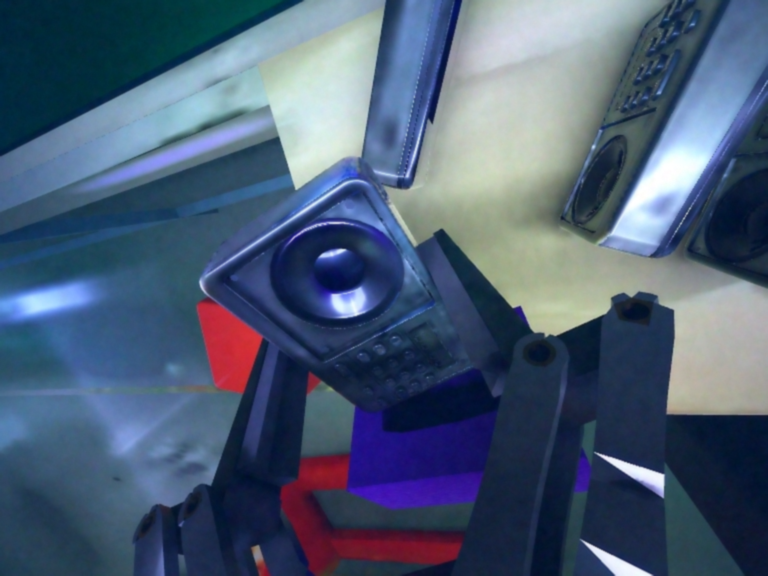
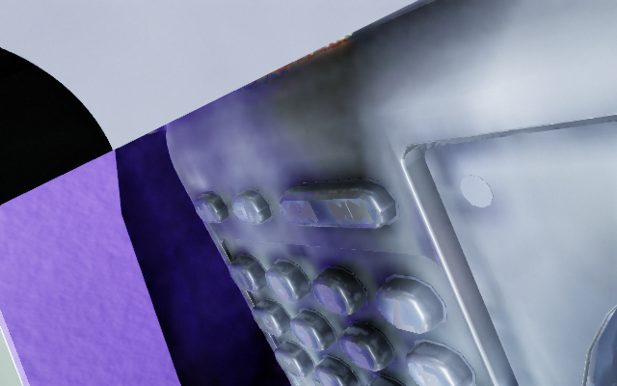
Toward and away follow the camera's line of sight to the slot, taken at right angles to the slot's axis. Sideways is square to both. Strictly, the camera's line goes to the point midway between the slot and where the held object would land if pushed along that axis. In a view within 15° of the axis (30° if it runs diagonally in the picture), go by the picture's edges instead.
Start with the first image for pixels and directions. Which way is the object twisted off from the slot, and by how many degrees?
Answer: Counterclockwise, 11.1°
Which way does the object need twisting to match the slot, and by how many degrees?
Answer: Clockwise, 11.1°
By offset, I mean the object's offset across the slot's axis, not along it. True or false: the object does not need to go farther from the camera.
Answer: True
